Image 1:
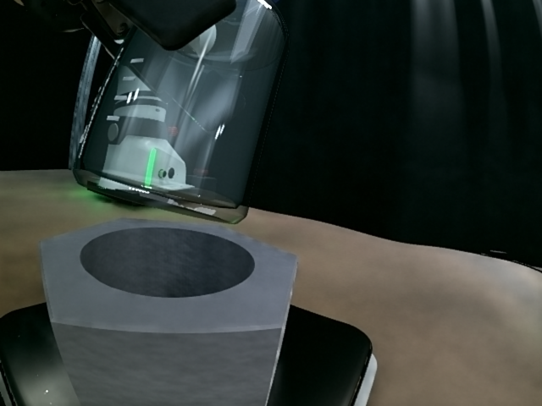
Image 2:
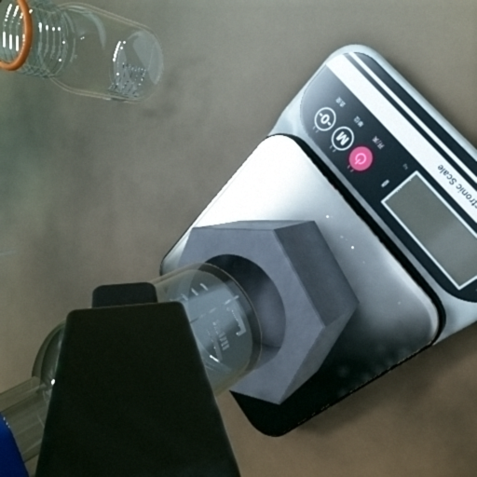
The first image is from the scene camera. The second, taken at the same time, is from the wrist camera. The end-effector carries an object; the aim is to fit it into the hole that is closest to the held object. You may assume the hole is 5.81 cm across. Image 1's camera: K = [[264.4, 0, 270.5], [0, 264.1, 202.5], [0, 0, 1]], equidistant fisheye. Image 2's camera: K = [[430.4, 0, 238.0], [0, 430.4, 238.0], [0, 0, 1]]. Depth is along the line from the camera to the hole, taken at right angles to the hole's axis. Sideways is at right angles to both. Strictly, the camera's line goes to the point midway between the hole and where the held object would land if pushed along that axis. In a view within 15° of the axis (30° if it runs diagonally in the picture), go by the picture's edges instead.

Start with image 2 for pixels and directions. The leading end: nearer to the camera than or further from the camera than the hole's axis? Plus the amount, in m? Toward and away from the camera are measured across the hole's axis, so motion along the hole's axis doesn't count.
Nearer, 0.0048 m
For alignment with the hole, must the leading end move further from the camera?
Yes
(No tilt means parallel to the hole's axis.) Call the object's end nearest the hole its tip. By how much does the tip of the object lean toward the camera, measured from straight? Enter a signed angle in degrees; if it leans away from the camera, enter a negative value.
13.2°
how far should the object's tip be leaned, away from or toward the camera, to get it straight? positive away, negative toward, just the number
+13.2°
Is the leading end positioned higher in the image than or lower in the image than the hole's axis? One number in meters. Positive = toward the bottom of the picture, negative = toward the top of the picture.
-0.0007
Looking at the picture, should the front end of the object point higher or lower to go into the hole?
lower
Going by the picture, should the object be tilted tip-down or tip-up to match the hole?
tip-down
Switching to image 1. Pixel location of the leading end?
[156, 204]
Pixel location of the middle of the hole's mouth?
[167, 252]
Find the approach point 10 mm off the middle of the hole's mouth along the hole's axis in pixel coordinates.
[168, 223]
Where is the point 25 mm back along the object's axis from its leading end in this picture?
[178, 126]
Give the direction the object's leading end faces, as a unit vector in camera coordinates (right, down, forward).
[-0.23, 0.97, -0.08]
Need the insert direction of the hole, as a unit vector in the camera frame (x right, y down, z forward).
[-0.14, 0.98, 0.15]
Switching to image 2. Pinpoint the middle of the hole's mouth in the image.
[233, 312]
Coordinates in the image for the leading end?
[219, 317]
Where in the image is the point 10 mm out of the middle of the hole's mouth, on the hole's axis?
[221, 318]
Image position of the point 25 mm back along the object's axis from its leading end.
[176, 342]
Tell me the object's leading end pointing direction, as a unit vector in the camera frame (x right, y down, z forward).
[0.68, -0.29, 0.67]
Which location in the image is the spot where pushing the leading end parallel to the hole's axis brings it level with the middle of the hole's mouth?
[239, 308]
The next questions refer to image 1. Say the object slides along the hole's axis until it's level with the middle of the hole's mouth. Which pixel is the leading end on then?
[155, 254]
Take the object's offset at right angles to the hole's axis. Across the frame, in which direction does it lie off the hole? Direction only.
left
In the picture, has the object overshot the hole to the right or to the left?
It has overshot to the left.
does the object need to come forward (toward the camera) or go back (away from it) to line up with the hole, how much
back, 2.7 mm
